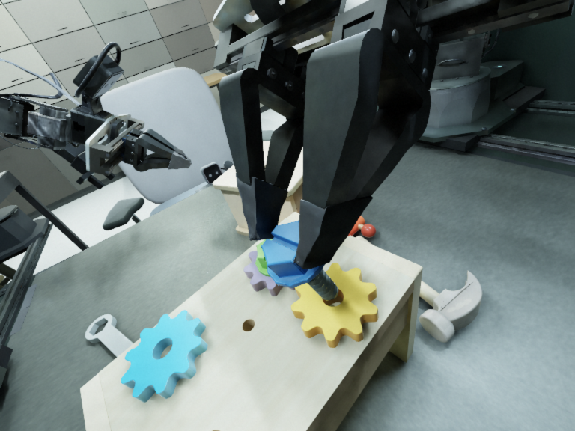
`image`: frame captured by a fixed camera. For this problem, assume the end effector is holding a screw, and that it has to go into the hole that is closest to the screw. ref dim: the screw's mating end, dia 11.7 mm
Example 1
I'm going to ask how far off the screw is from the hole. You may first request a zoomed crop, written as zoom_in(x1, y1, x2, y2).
zoom_in(290, 220, 390, 320)
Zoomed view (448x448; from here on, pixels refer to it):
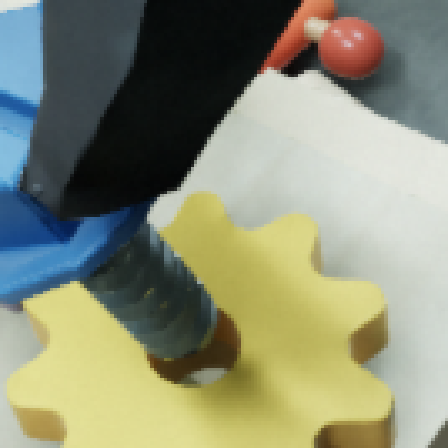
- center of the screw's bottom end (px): (181, 322)
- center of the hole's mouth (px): (192, 342)
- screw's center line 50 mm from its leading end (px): (7, 130)
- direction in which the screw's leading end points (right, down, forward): [0.49, 0.61, 0.62]
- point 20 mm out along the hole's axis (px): (167, 255)
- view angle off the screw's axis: 33°
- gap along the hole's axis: 5.1 mm
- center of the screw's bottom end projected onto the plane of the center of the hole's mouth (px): (187, 343)

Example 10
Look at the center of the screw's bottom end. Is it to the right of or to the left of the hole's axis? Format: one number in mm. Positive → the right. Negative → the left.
-0.6

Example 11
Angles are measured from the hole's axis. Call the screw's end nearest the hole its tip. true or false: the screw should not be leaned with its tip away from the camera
true

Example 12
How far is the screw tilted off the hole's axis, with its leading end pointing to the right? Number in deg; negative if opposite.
+15

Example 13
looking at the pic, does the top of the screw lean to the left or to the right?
left
